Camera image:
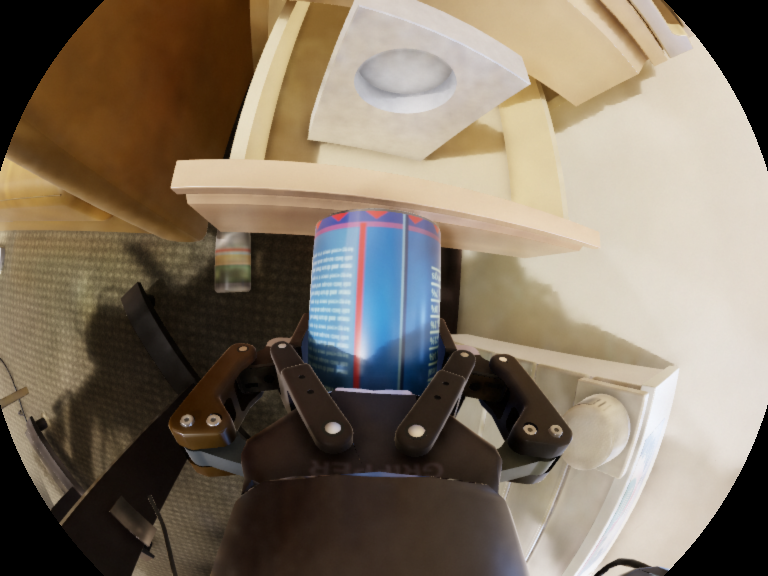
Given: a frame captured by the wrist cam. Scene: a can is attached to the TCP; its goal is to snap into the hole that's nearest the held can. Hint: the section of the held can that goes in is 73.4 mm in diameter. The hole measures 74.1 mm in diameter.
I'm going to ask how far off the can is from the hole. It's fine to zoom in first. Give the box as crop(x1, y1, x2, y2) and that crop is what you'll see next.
crop(100, 0, 570, 470)
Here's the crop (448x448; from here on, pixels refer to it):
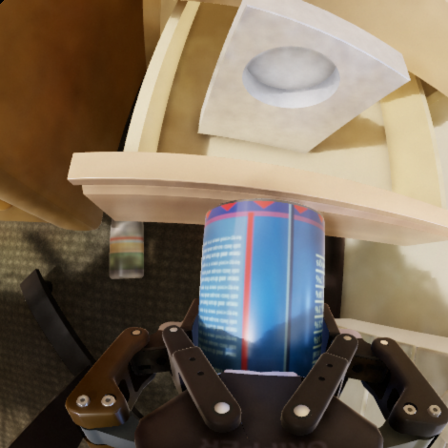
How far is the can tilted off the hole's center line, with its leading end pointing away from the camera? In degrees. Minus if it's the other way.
4.8
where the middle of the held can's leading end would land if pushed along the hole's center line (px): (270, 81)
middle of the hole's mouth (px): (291, 80)
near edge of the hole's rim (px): (293, 46)
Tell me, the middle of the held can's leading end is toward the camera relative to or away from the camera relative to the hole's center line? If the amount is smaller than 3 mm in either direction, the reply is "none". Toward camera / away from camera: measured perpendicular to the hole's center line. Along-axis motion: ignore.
none
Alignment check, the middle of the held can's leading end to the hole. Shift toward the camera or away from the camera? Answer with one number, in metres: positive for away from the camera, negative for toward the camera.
-0.0016
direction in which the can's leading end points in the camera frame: [0.04, -0.99, 0.10]
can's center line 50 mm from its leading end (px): (261, 301)
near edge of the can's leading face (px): (262, 197)
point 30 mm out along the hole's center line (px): (291, 109)
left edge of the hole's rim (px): (242, 81)
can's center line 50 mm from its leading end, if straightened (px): (262, 300)
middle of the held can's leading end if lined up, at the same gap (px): (290, 220)
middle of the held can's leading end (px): (265, 220)
